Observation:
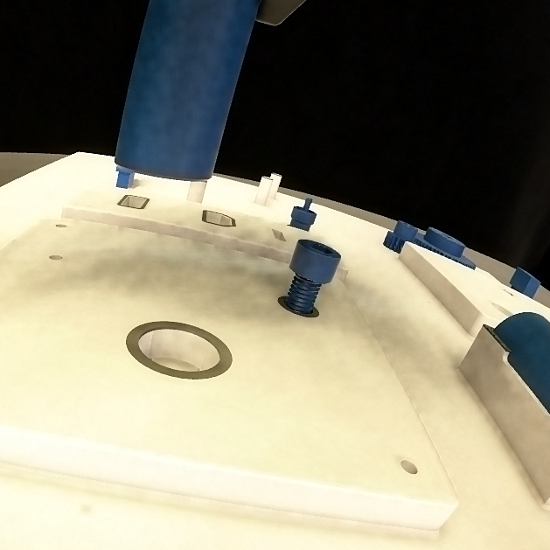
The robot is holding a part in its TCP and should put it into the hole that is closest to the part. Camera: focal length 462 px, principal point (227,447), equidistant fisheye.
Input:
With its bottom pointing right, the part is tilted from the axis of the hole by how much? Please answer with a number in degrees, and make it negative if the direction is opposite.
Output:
1
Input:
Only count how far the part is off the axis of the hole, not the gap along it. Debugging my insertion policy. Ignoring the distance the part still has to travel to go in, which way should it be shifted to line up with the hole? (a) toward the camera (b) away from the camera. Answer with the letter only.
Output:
b
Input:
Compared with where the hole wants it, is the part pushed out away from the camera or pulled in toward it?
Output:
Pulled in
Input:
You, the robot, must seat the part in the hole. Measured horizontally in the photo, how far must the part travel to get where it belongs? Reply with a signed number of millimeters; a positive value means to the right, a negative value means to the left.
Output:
+10.2 mm
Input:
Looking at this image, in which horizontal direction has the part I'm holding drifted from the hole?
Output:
To the left.
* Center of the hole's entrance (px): (179,347)
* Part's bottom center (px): (162,170)
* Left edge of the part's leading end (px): (114,163)
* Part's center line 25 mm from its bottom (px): (197,27)
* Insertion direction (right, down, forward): [-0.26, 0.72, 0.65]
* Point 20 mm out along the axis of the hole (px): (202,257)
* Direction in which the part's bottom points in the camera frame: [-0.24, 0.72, 0.65]
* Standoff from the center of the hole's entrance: 35.1 mm
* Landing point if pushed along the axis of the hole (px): (128,347)
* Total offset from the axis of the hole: 10.9 mm
